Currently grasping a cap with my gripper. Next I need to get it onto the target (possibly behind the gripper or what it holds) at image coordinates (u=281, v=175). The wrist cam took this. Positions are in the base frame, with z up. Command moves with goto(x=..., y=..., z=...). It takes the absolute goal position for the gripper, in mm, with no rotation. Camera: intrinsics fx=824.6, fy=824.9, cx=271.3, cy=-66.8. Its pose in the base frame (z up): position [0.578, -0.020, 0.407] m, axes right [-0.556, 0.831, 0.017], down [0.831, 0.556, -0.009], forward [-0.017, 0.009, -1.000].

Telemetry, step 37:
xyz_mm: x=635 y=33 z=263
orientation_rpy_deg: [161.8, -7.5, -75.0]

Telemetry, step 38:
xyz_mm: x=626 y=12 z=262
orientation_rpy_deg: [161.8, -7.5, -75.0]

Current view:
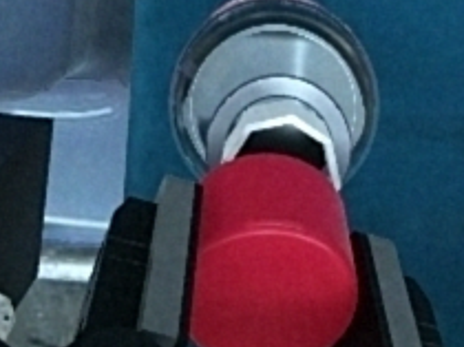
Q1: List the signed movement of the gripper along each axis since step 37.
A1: x=-9 y=-21 z=-1
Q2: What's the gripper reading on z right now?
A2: 262
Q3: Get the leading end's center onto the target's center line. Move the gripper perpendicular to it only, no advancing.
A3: goto(x=620, y=12, z=262)
